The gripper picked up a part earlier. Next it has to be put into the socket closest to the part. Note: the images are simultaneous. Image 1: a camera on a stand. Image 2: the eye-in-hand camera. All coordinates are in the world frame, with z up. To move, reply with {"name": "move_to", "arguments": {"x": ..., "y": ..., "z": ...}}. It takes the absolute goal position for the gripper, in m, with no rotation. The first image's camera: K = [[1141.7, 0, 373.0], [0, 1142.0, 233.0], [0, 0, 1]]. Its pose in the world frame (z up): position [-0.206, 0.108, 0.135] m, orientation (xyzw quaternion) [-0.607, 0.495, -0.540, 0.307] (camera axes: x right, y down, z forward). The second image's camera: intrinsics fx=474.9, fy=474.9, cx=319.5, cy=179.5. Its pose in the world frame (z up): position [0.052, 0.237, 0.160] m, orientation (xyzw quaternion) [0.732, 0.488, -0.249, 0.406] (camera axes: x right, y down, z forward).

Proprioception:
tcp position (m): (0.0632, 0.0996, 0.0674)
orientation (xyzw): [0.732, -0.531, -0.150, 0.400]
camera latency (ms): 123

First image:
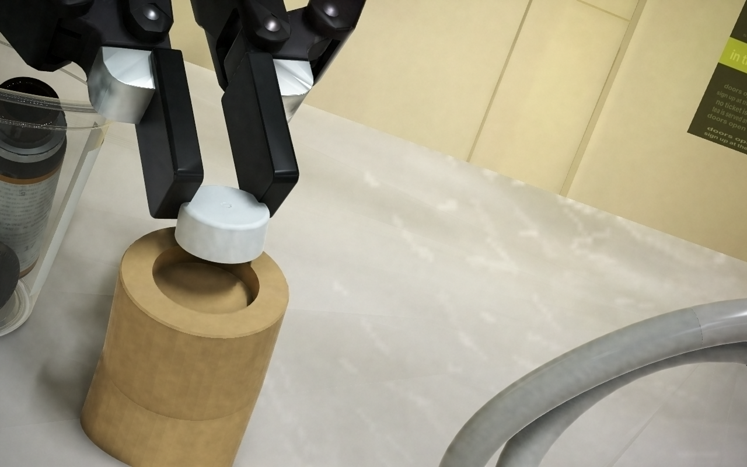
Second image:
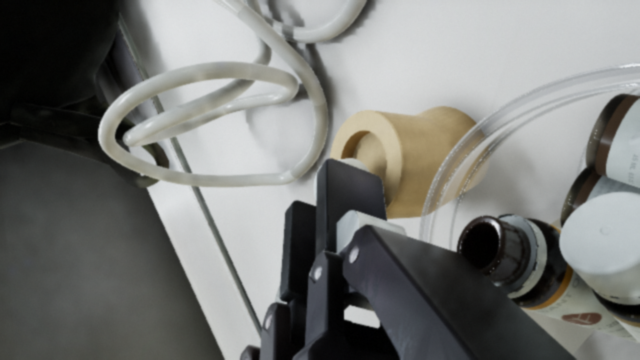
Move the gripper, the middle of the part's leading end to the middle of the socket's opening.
{"name": "move_to", "arguments": {"x": 0.0572, "y": 0.0998, "z": 0.0593}}
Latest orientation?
[0.732, -0.531, -0.150, 0.400]
